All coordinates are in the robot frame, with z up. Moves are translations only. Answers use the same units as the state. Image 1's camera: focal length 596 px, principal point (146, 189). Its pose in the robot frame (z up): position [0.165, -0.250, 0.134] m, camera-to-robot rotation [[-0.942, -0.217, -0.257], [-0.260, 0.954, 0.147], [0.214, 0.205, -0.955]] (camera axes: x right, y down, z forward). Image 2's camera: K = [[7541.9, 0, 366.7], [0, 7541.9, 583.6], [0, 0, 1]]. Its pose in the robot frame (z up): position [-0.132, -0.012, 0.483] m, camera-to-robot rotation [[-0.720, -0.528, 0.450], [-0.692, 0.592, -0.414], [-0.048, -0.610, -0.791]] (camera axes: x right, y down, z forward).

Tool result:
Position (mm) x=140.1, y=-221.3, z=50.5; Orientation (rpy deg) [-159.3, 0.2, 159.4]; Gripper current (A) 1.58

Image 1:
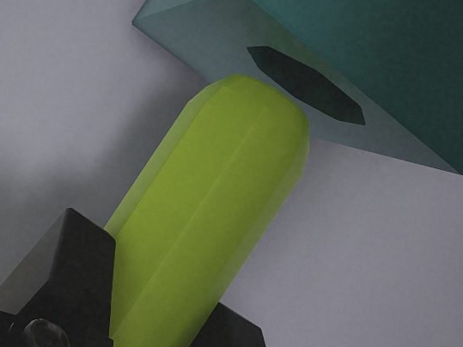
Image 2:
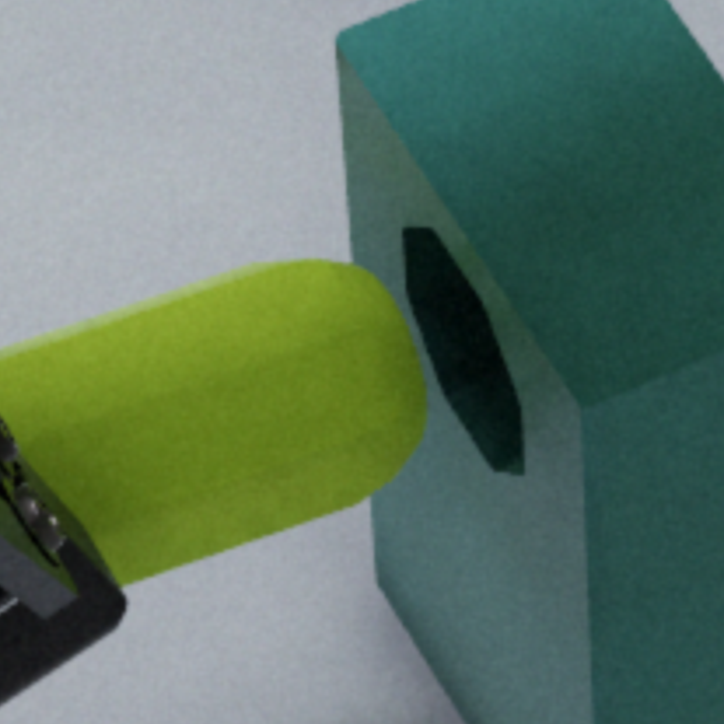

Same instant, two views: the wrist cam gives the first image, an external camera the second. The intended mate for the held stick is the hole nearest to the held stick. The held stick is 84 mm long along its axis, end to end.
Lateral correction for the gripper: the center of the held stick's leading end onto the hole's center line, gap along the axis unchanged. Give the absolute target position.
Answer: x=137.3, y=-220.3, z=51.4
